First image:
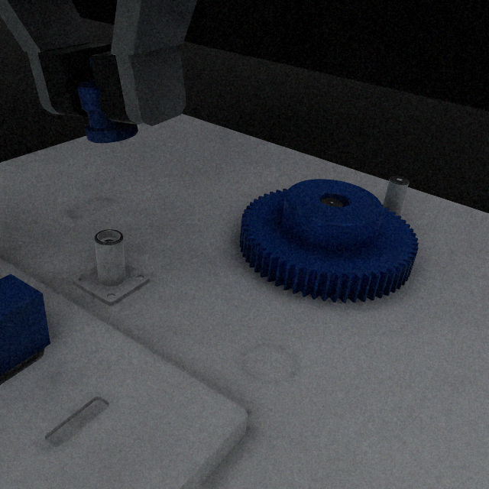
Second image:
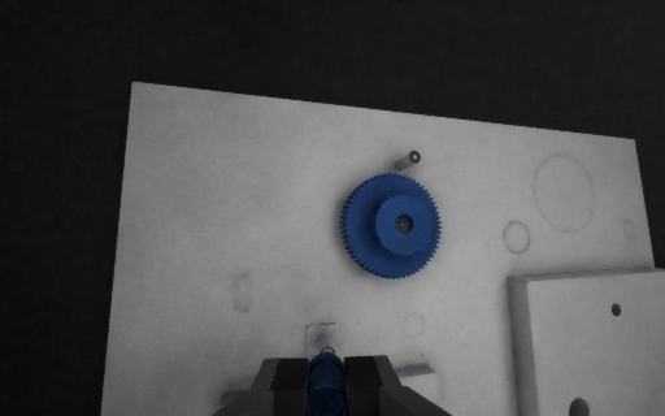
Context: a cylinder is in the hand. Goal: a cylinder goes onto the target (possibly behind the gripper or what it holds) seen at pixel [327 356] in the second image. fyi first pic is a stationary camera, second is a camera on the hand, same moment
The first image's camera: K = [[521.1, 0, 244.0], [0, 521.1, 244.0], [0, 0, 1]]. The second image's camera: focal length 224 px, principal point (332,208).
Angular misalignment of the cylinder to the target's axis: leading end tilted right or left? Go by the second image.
Right
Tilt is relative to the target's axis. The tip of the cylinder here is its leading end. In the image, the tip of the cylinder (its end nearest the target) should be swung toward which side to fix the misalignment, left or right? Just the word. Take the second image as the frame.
left
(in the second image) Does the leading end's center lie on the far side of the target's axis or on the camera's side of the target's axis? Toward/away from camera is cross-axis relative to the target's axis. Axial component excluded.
Camera's side
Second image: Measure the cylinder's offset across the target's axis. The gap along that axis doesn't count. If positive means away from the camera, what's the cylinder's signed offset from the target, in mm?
-10.4 mm
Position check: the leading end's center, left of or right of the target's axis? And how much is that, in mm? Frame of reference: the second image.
2.7 mm left
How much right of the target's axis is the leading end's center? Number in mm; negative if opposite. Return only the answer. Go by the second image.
-2.7
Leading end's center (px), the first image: (113,136)
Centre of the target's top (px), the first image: (109,236)
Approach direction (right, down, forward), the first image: [-0.08, 0.84, 0.53]
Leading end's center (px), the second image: (325,372)
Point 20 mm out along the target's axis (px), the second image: (337,383)
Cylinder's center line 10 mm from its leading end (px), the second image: (325,392)
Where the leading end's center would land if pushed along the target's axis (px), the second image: (315,338)
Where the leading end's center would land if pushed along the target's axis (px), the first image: (117,218)
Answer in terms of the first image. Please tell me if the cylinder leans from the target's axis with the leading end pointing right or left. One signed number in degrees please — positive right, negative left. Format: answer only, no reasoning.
+9
